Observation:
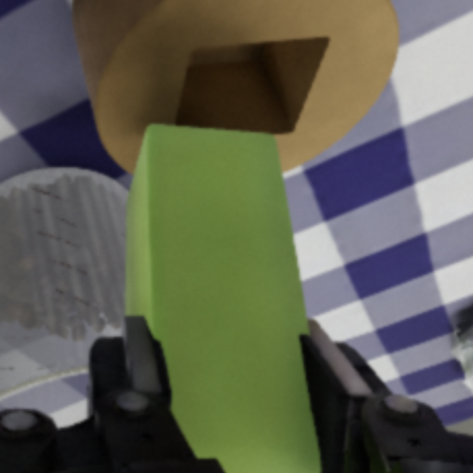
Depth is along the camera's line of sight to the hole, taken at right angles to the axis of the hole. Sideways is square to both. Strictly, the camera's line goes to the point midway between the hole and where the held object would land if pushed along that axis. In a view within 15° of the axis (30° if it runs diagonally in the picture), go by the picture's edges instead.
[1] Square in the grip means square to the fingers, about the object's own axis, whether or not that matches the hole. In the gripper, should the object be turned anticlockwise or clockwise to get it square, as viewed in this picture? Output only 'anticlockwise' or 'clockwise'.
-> anticlockwise
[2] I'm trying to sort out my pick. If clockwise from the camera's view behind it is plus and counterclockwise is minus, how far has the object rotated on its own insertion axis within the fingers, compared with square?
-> 5°
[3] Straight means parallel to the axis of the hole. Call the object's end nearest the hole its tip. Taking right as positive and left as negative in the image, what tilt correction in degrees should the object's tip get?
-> -10°
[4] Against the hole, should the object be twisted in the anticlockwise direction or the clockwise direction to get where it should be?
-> anticlockwise
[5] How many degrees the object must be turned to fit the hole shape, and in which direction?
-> 5° counterclockwise
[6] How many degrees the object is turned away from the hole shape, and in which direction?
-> 5° clockwise
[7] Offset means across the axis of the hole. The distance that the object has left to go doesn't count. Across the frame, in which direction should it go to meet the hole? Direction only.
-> right
